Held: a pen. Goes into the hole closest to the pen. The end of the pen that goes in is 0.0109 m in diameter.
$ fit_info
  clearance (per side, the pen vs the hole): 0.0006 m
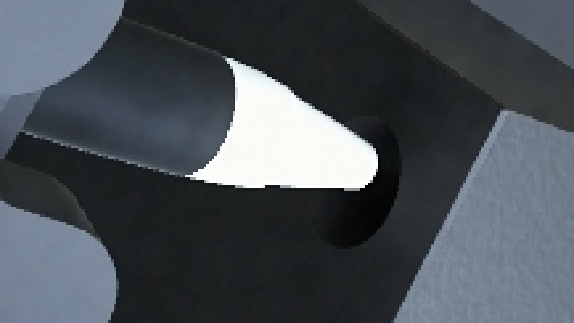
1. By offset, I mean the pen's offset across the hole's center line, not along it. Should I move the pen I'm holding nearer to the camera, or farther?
I should move it farther.

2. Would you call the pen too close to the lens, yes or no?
Yes

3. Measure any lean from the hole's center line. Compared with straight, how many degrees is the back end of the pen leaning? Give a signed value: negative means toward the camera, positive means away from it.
+2°

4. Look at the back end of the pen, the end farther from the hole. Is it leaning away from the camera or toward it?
Away

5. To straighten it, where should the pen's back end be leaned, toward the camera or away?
It should be leaned toward the camera.

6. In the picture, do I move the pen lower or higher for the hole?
Move it lower in the picture.

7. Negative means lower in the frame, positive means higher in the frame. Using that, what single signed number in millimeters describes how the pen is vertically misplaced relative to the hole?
+1.5 mm
